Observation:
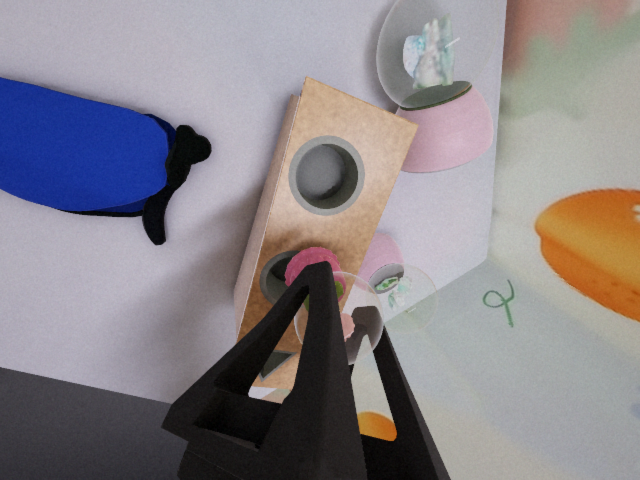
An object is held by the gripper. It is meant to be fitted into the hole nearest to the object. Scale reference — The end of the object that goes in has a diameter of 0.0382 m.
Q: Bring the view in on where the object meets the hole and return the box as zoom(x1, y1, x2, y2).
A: zoom(200, 160, 420, 380)
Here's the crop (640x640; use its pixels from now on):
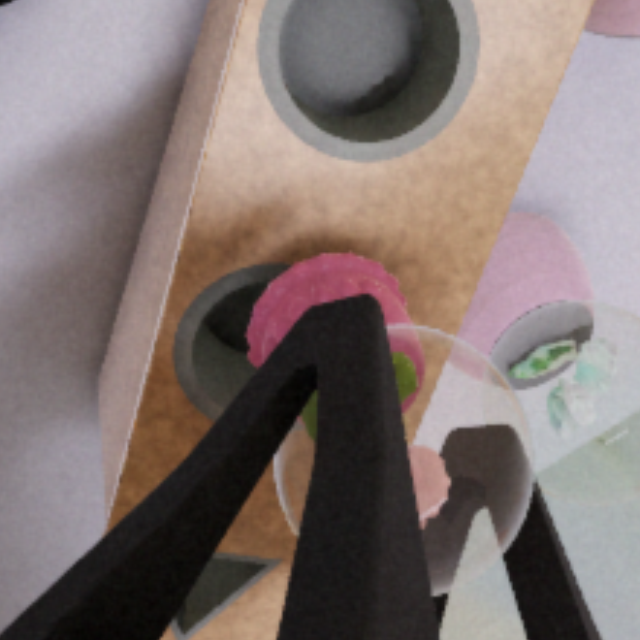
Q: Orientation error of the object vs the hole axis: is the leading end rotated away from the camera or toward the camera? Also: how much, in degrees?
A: toward, 7.4°
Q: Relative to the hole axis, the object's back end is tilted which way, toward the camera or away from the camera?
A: away
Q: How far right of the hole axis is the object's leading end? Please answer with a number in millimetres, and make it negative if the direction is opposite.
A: 13
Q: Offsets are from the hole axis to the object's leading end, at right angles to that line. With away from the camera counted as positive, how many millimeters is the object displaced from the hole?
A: -10 mm
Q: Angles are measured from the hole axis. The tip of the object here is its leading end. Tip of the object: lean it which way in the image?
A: Right
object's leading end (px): (325, 322)
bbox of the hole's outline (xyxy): [192, 280, 352, 420]
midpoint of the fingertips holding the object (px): (419, 371)
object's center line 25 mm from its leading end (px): (365, 389)
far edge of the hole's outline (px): (286, 419)
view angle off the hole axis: 30.7°
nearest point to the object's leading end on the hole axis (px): (275, 369)
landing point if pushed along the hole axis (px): (321, 308)
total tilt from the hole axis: 12.8°
